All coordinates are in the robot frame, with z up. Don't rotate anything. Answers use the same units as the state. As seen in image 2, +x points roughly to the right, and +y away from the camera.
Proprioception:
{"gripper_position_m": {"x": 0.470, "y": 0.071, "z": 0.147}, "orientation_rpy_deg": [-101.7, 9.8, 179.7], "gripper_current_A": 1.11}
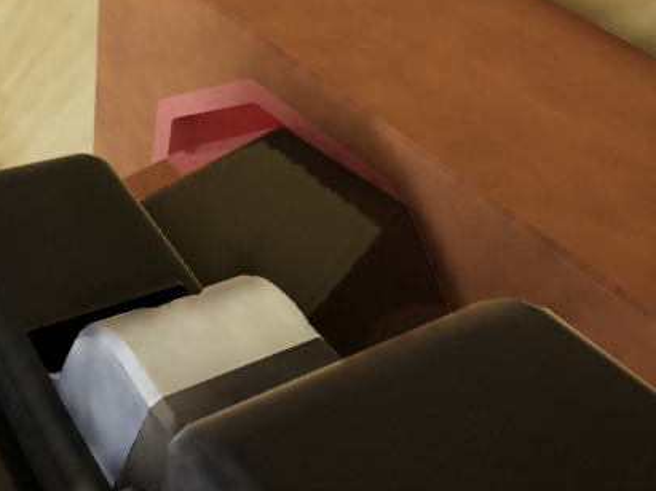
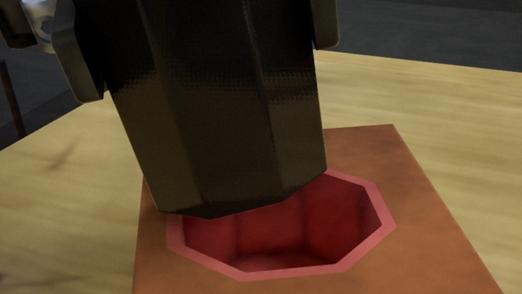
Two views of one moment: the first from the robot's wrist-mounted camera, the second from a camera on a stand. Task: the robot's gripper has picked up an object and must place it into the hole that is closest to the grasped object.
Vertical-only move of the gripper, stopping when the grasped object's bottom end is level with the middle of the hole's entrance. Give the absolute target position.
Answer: {"x": 0.470, "y": 0.071, "z": 0.139}

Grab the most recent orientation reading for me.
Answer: [-101.7, 9.8, 179.7]
